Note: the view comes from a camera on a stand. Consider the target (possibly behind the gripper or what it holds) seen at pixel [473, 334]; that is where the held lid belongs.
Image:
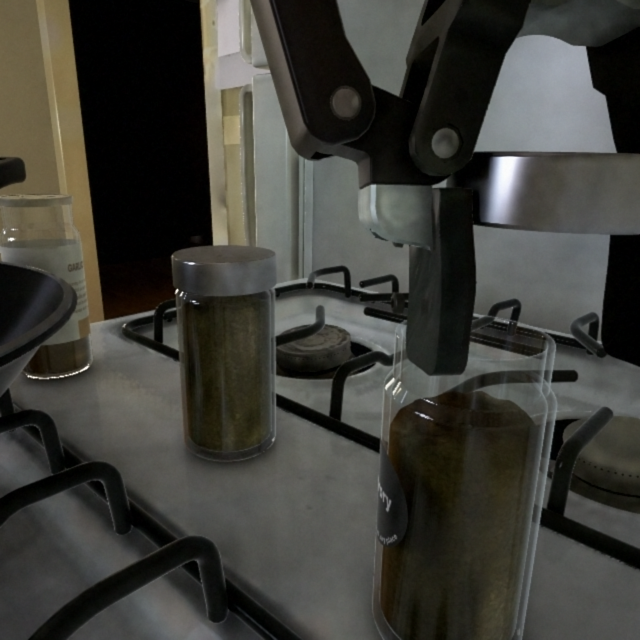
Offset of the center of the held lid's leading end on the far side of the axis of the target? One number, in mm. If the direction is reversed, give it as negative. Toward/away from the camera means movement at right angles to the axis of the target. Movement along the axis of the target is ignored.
-8.5

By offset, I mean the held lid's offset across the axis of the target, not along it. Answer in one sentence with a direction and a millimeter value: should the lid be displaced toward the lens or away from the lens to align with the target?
It should be displaced 8.5 mm away from the lens.

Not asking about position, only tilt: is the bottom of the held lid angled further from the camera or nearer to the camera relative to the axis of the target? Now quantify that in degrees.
1° nearer

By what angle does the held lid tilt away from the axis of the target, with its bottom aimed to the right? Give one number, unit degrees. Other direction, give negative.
0

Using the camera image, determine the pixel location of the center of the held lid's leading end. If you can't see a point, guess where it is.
(549, 222)

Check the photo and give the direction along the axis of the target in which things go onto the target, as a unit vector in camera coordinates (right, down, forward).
[-0.02, 0.96, 0.29]

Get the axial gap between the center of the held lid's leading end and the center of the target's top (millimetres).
29.5

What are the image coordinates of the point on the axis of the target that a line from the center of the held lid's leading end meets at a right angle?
(485, 215)

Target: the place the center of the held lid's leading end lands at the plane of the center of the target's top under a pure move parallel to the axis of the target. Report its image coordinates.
(532, 351)

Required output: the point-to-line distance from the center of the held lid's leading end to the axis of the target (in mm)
16.3
